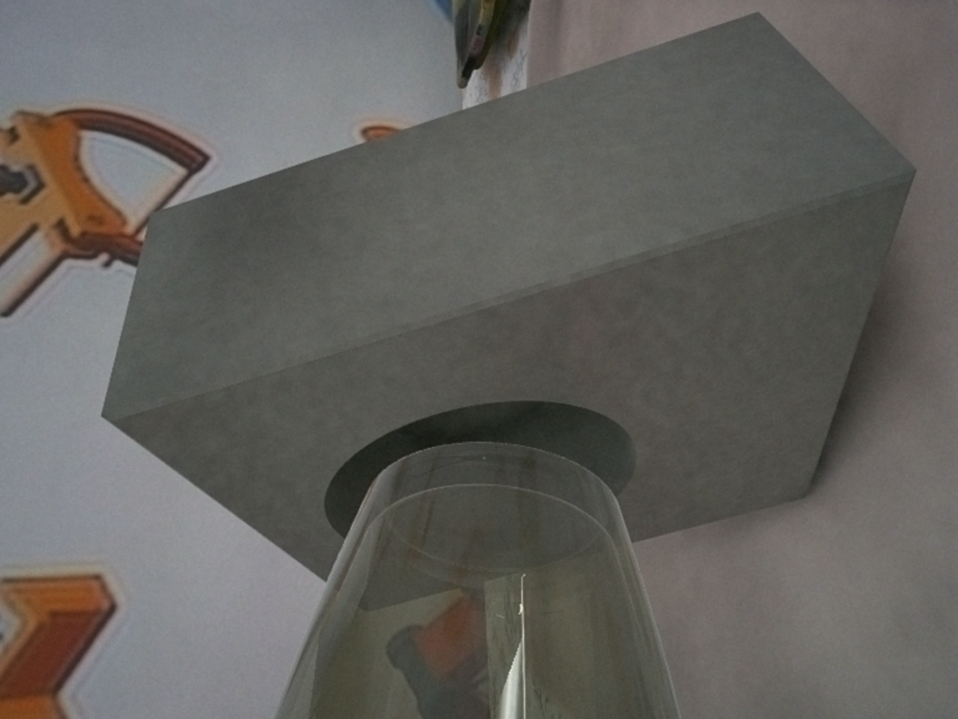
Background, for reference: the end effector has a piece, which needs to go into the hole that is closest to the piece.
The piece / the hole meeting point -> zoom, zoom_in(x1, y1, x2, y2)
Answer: zoom_in(180, 149, 750, 719)
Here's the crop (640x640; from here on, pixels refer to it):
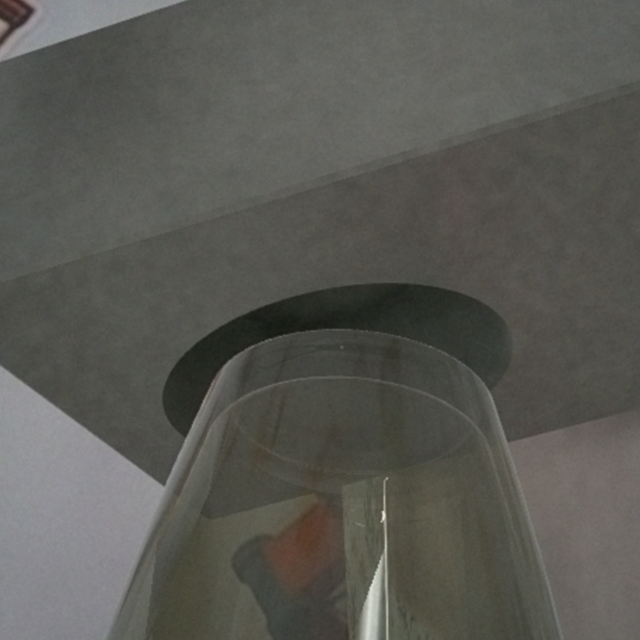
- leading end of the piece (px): (351, 411)
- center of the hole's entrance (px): (341, 387)
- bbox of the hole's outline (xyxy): [162, 283, 512, 461]
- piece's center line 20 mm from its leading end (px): (344, 513)
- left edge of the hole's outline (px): (169, 421)
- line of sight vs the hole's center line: 62.8 deg
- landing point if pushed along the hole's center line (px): (344, 379)
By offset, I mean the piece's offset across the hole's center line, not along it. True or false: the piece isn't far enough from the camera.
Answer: True
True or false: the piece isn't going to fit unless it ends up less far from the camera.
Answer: False
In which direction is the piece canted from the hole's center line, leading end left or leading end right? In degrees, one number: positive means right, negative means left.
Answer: 12.9
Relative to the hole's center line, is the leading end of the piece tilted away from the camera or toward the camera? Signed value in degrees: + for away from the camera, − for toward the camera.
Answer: 6.2
